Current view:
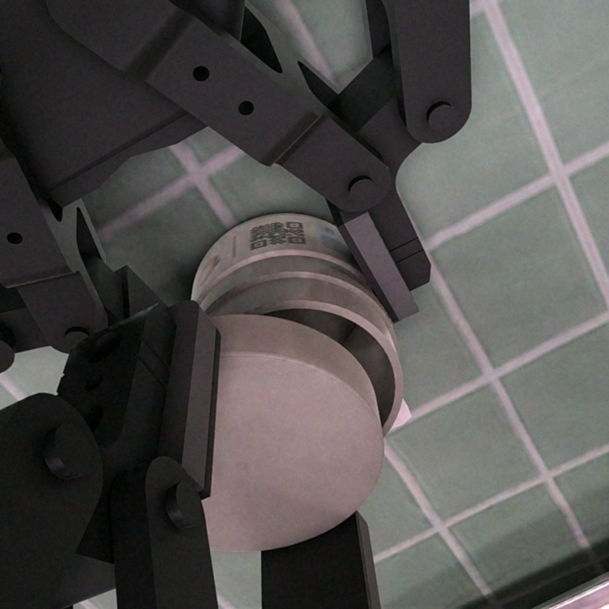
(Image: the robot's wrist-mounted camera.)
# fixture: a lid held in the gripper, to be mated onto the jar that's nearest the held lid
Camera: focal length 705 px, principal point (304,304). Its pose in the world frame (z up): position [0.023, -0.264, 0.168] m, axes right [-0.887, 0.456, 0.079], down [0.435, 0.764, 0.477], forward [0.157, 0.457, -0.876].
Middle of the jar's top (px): (295,396)
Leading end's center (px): (243,421)
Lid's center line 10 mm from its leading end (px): (242,459)
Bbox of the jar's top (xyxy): [184, 300, 403, 480]
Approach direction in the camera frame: [-0.08, -0.48, 0.88]
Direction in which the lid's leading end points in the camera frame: [-0.06, -0.58, 0.81]
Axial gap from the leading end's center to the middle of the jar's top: 8.5 mm
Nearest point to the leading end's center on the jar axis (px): (298,421)
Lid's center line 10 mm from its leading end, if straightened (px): (243,455)
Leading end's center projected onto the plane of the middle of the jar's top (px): (243,396)
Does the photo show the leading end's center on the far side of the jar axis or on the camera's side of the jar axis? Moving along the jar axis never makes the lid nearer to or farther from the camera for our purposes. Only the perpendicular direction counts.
Camera's side
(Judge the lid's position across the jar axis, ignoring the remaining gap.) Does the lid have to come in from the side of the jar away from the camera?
No
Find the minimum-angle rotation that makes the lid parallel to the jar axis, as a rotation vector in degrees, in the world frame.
[6, -4, 0]
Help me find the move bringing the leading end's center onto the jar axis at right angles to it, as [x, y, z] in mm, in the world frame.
[-9.4, 5.7, 0.0]
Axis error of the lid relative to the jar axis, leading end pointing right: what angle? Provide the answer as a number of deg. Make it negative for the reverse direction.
1
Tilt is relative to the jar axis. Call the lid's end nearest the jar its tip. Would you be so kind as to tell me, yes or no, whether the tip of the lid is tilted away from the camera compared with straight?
No
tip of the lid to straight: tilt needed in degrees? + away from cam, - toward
+7°
